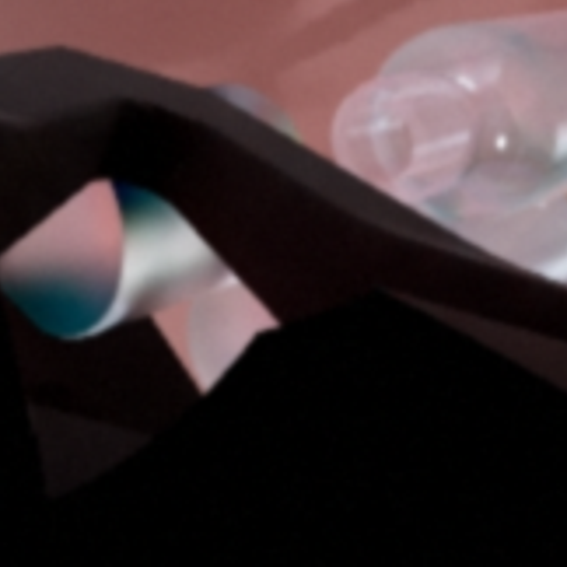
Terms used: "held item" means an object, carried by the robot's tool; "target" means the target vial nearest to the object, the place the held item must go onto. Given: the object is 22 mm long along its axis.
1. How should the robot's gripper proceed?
Move the object 4.8 mm farther from the camera. Then slide it straight on.
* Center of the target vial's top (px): (378, 143)
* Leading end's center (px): (236, 179)
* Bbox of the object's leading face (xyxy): [166, 83, 314, 275]
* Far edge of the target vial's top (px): (332, 154)
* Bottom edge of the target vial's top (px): (394, 200)
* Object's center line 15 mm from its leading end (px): (111, 209)
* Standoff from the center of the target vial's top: 29.6 mm
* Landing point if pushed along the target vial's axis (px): (416, 134)
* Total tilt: 1°
